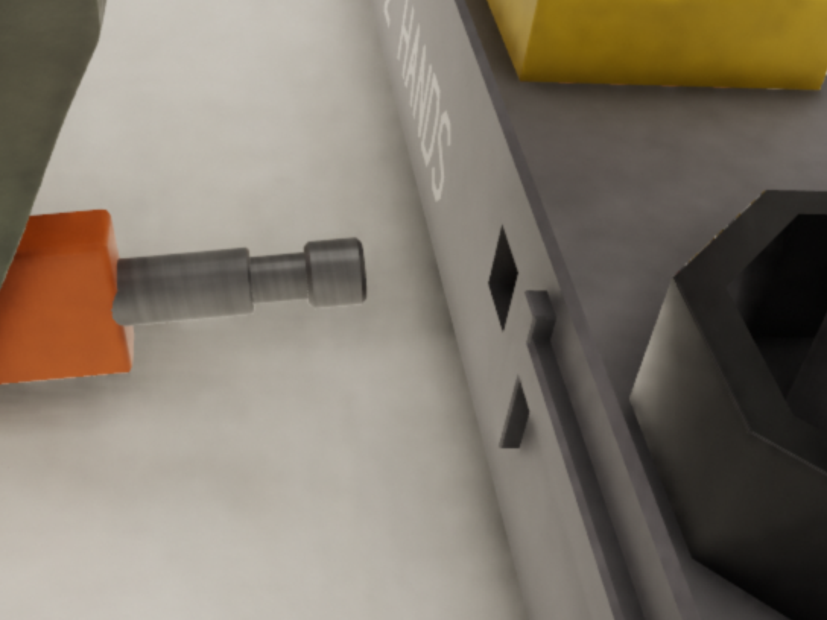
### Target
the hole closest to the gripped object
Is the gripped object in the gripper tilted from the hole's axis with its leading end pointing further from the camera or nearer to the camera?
nearer
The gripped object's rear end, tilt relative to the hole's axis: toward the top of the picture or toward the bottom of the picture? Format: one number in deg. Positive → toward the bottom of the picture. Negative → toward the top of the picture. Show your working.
Leading end at [363, 270]
30 mm back along its center line: [109, 293]
If it were straight, that would be at [106, 268]
The difference has a component of 25.2 px toward the bottom of the picture
At about 8.59 px/mm, that's 25.2 / 8.59 = 2.9 mm
Its rear end leans asin(2.9 / 30) = 6° that way, so its leading end points toward the top of the picture
=> 6
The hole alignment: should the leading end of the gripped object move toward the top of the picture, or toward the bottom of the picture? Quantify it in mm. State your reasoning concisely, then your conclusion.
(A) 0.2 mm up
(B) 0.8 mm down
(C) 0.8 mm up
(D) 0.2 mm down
Leading end at [363, 270], hole at [502, 278]
Gap along the axis ≈ 17.1 mm
Pushed straight in, it lands at [506, 271]
Its miss has a component of 6.9 px toward the top of the picture
Scale that way ≈ 8.37 px/mm
Offset = 6.9 / 8.37 = 0.8 mm
=> B
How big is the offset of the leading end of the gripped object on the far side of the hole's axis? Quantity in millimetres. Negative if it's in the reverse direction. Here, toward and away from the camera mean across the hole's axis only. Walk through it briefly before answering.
Leading end at [363, 270], hole at [502, 278]
Gap along the axis ≈ 17.1 mm
Pushed straight in, it lands at [506, 271]
Its miss has a component of 3.1 px nearer to the camera
Scale that way ≈ 2.24 px/mm
Offset = 3.1 / 2.24 = 1.4 mm
=> -1.4
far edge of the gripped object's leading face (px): [361, 270]
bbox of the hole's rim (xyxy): [488, 223, 518, 333]
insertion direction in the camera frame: [1.00, 0.00, 0.09]
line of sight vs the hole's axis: 75 degrees
